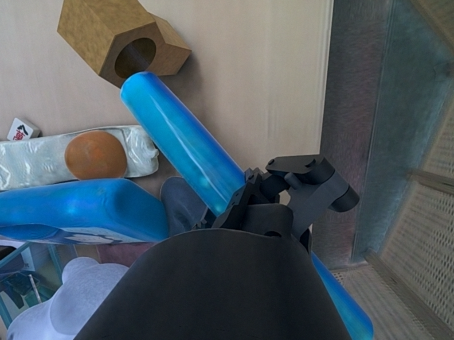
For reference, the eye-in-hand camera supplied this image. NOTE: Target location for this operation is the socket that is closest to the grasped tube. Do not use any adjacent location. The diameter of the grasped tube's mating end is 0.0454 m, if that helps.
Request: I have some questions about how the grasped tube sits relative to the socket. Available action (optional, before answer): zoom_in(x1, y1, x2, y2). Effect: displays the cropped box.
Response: zoom_in(40, 0, 320, 280)
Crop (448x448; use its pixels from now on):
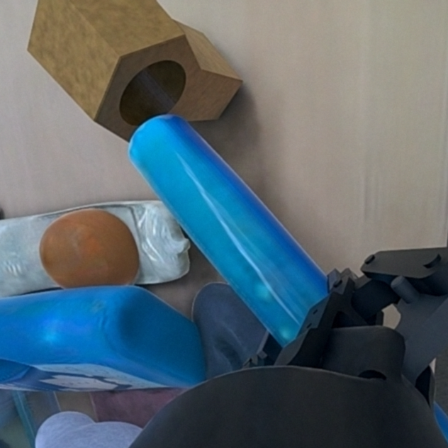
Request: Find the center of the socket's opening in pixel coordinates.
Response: [154, 95]
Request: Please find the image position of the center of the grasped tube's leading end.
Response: [160, 143]
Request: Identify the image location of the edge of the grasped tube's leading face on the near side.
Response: [140, 123]
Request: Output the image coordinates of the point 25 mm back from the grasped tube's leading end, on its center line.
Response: [184, 171]
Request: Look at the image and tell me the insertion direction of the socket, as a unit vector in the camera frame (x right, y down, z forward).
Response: [-0.66, -0.74, -0.13]
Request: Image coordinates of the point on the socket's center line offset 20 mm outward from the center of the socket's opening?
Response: [177, 121]
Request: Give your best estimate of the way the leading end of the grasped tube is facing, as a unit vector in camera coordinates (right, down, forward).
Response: [-0.65, -0.75, 0.12]
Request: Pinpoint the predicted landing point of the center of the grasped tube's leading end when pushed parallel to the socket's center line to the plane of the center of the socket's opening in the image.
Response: [135, 115]
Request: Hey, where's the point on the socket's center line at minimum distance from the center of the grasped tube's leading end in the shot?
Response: [180, 124]
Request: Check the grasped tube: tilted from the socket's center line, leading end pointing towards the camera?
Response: No
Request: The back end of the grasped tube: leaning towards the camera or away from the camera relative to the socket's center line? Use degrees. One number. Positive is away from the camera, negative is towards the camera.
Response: -13.9
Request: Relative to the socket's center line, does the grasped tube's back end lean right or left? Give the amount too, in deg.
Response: 1.0 degrees left
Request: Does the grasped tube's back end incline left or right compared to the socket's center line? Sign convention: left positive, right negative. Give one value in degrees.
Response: 1.0
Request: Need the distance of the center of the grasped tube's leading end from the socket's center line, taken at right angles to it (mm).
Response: 17.4
